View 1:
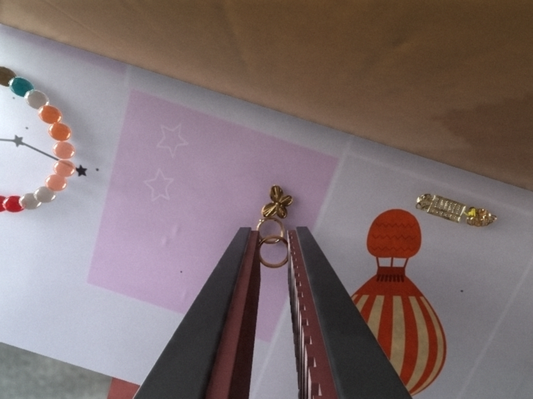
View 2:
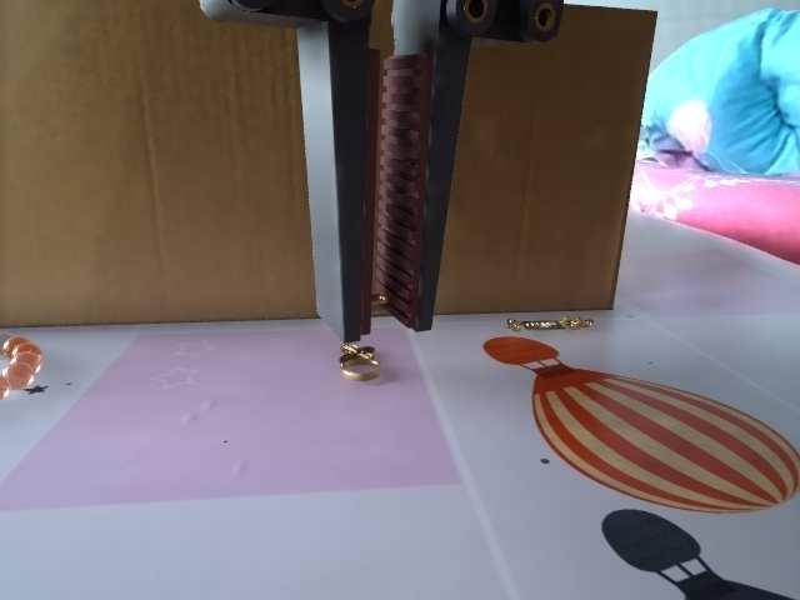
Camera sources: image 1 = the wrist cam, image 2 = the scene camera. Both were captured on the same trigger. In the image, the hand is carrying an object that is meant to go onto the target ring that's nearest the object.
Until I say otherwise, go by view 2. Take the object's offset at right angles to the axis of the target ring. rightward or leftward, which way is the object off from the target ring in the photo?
rightward

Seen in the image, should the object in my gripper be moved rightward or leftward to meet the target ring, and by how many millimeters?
Leftward, 2.9 mm

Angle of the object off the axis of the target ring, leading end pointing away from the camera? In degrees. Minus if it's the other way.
0

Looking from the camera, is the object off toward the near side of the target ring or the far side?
Near side
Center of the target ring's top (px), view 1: [269, 230]
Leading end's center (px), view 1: [274, 250]
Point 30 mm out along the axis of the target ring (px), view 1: [267, 256]
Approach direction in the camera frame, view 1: [0.04, -0.15, 0.99]
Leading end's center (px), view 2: [370, 307]
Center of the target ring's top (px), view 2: [360, 365]
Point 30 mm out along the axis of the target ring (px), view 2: [359, 269]
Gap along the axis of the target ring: 19.0 mm
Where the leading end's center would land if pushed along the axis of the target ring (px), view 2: [370, 367]
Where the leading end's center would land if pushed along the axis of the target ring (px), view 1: [274, 235]
